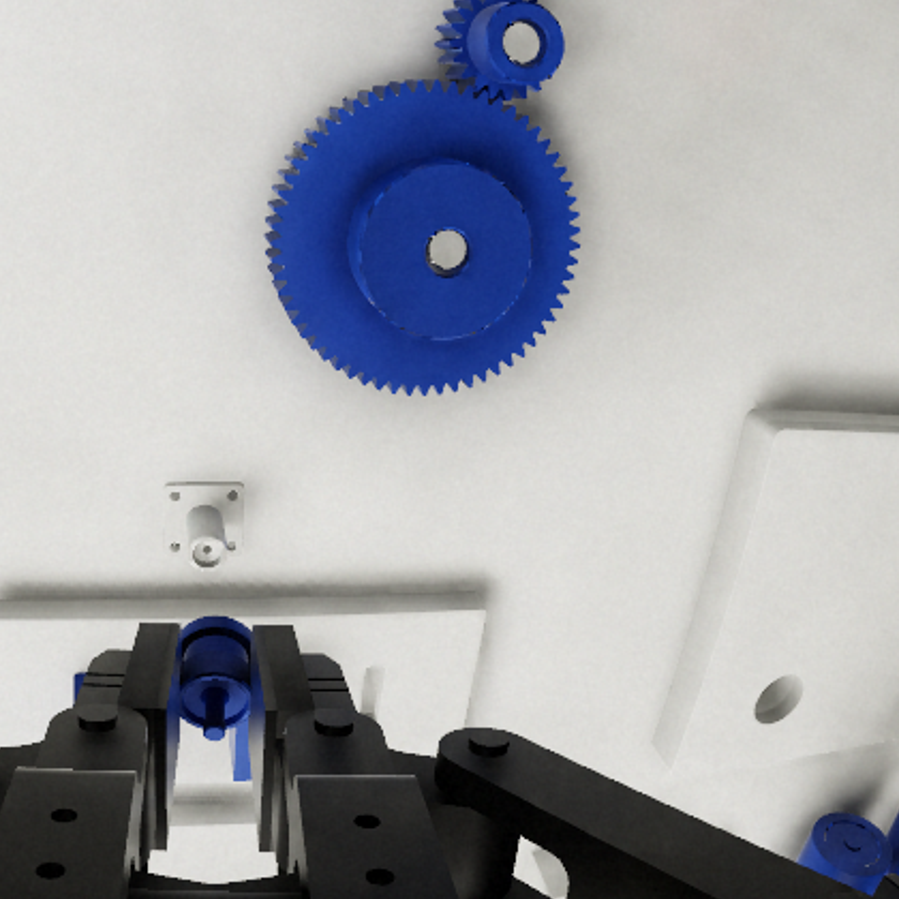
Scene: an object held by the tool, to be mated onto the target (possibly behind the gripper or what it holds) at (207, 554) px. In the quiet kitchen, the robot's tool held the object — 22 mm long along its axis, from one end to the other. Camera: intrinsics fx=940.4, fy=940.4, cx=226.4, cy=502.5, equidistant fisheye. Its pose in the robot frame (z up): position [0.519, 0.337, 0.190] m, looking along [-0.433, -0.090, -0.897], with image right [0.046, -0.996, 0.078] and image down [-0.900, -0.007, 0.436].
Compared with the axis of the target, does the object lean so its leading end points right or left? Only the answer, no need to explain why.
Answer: right

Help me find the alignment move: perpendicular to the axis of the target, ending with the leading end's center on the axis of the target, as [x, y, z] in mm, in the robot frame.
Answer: [2.6, -0.2, 0.0]

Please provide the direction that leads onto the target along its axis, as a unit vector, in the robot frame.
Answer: [0.00, 0.00, -1.00]

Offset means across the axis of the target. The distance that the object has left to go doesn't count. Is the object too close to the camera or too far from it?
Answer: Too far

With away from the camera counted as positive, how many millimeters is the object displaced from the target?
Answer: 2.5 mm

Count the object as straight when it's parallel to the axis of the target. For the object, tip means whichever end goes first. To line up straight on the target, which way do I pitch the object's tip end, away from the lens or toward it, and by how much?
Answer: Away from the lens, 4°

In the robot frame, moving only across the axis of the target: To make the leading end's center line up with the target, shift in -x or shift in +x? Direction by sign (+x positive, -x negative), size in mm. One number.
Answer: 2.6
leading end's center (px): [215, 645]
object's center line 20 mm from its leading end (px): [214, 724]
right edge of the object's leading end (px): [256, 643]
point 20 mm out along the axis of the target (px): [214, 606]
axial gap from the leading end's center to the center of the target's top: 29.0 mm
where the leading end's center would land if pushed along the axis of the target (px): [206, 565]
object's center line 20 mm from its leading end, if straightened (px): [224, 716]
